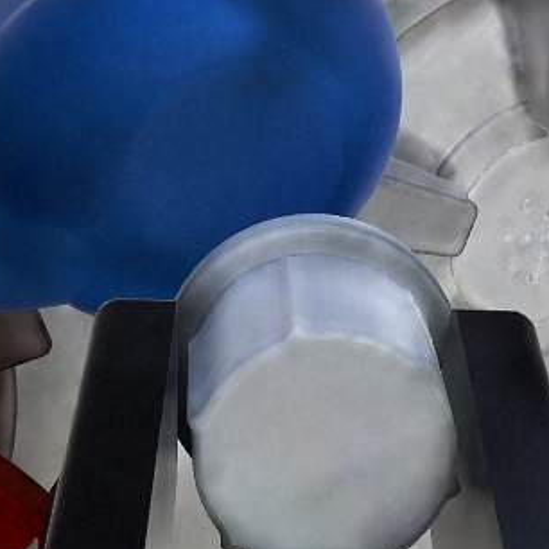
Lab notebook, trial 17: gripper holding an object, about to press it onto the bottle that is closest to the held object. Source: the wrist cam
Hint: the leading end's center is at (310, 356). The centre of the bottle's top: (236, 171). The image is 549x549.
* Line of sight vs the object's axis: 18°
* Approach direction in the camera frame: [-0.38, -0.38, 0.84]
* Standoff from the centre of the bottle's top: 25 mm
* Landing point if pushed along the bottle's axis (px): (230, 245)
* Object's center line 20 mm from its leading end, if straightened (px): (399, 478)
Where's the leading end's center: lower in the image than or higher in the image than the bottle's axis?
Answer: Lower
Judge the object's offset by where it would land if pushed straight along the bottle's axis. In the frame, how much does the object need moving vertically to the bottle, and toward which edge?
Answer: 8 mm, toward the top edge
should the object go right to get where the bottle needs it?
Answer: yes
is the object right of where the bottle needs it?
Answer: no
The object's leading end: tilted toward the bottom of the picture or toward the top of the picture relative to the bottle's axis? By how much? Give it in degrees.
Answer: Down, 12°
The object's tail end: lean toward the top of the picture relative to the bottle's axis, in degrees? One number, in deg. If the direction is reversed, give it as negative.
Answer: 12
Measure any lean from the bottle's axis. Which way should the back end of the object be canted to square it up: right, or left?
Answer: It should be canted right.
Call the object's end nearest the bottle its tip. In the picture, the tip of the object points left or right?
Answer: right
